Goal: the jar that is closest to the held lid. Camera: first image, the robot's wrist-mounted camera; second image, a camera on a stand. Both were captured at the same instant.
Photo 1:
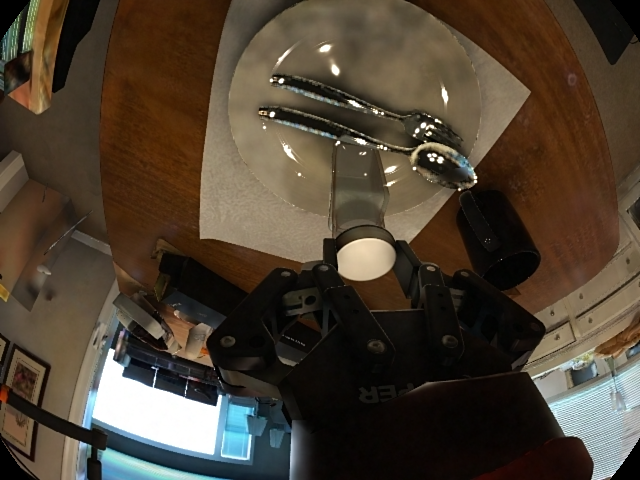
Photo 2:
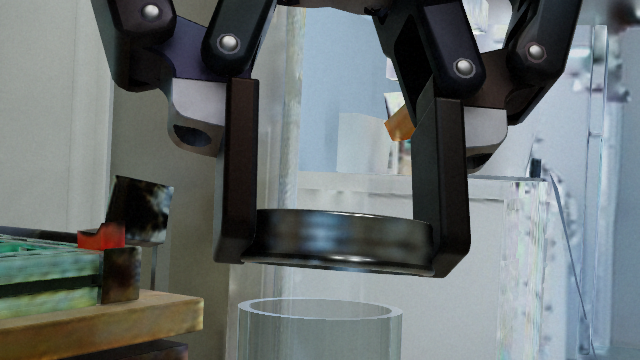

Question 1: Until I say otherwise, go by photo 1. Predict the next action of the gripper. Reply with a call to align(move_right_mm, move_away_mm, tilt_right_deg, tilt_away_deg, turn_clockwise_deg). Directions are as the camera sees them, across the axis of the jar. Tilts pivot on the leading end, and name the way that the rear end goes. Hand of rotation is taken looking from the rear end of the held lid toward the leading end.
align(-2.4, -3.2, -5, 5, 0)
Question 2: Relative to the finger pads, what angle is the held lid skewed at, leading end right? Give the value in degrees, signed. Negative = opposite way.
-1
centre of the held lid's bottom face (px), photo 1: (363,249)
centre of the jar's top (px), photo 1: (359,236)
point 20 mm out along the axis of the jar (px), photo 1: (360,259)
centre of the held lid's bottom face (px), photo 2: (336,268)
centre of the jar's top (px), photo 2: (320,307)
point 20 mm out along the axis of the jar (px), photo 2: (323,219)
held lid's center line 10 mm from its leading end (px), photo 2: (340,224)
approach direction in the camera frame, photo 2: [-0.03, 1.00, 0.01]
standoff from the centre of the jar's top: 9 mm
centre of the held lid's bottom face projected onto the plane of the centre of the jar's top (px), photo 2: (335,309)
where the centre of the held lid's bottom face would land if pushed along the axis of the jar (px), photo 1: (362,239)
